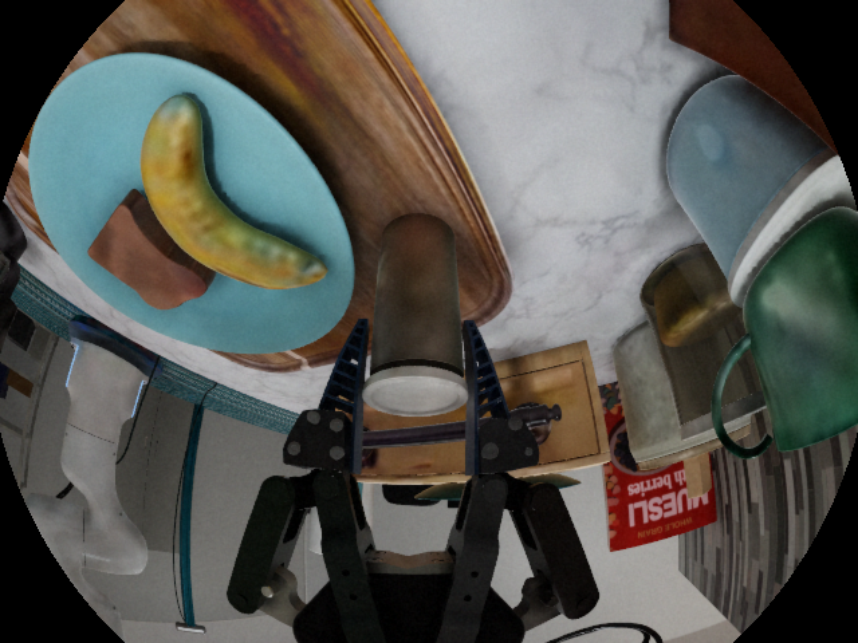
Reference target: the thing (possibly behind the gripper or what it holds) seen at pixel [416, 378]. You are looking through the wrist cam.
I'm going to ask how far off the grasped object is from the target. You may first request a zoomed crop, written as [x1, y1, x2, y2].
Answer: [330, 290, 520, 480]
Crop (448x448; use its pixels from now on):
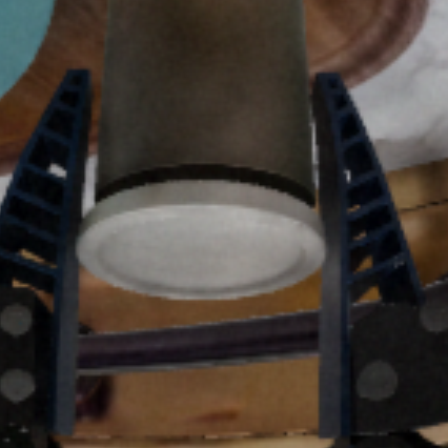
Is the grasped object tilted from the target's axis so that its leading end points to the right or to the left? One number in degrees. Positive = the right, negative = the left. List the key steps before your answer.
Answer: Leading end at (201, 235)
10 mm back along its center line: (201, 289)
If it were straight, that would be at (201, 291)
The difference has a component of 0.5 px to the left
At about 6.02 px/mm, that's 0.5 / 6.02 = 0.1 mm
Its back end leans asin(0.1 / 10) = 1° that way, so its leading end points to the right
So: 1
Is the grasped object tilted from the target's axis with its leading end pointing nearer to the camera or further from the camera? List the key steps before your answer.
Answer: Leading end at (201, 235)
10 mm back along its center line: (201, 289)
If it were straight, that would be at (201, 291)
The difference has a component of 1.3 px nearer to the camera
At about 1.42 px/mm, that's 1.3 / 1.42 = 0.9 mm
Its back end leans asin(0.9 / 10) = 5° that way, so its leading end points further from the camera
So: further
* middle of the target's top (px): (204, 209)
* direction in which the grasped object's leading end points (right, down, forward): [-0.01, -0.81, 0.59]
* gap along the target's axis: 4.6 mm
